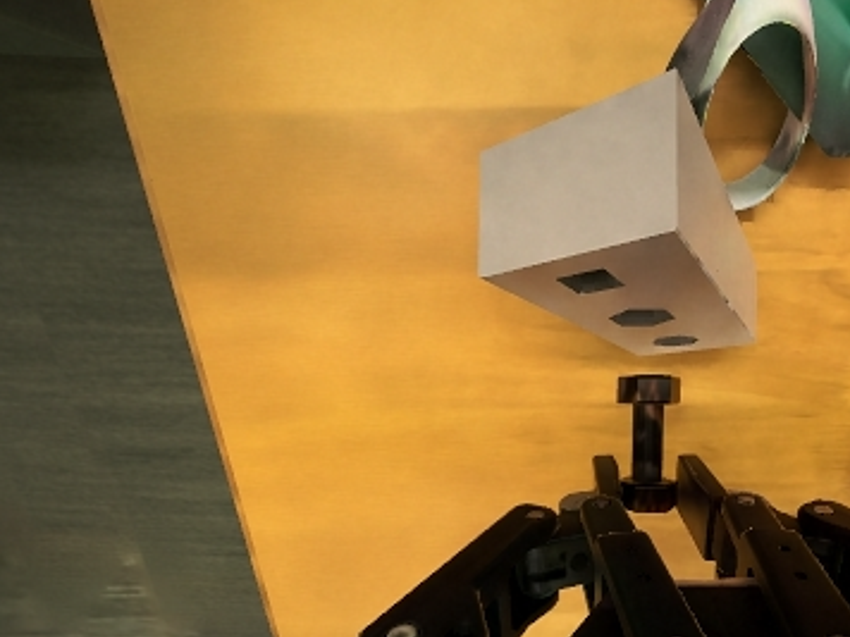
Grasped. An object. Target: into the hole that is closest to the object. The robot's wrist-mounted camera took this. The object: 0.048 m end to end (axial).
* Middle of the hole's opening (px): (641, 318)
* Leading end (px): (649, 375)
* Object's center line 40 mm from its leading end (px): (646, 484)
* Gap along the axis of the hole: 18.7 mm
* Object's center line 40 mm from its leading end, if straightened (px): (649, 486)

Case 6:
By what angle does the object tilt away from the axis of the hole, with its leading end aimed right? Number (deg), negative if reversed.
1

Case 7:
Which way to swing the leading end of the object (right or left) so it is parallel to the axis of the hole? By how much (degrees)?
Left, 1°

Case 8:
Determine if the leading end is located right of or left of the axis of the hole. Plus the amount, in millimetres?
Right, 2.5 mm

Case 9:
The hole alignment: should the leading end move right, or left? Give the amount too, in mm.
Left, 2.5 mm

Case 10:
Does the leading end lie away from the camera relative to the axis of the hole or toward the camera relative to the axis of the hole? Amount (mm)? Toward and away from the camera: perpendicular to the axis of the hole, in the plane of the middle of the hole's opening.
Unclear from this view: probably between 5.0 mm away and 17.0 mm away. I'd look again from closer, or from another side.

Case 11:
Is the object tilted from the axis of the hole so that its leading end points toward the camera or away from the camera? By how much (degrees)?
Toward, 6°

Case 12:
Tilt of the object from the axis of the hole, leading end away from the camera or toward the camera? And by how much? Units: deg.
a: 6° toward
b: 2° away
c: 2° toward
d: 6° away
a
